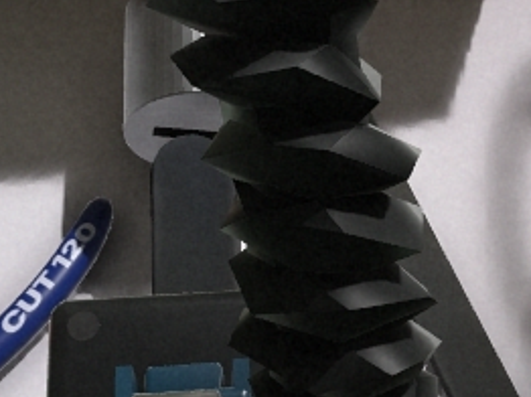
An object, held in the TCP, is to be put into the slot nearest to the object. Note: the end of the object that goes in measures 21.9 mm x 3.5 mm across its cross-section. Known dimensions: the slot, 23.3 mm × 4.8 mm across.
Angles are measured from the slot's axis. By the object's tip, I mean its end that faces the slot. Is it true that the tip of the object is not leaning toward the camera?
No
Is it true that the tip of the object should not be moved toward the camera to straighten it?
Yes
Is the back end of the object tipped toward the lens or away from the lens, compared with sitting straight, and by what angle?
Away from the lens, 8°
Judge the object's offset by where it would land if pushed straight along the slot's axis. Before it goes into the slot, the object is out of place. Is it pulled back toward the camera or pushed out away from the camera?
Pulled back
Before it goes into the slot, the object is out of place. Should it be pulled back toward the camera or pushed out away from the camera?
Pushed out
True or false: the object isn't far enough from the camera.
True
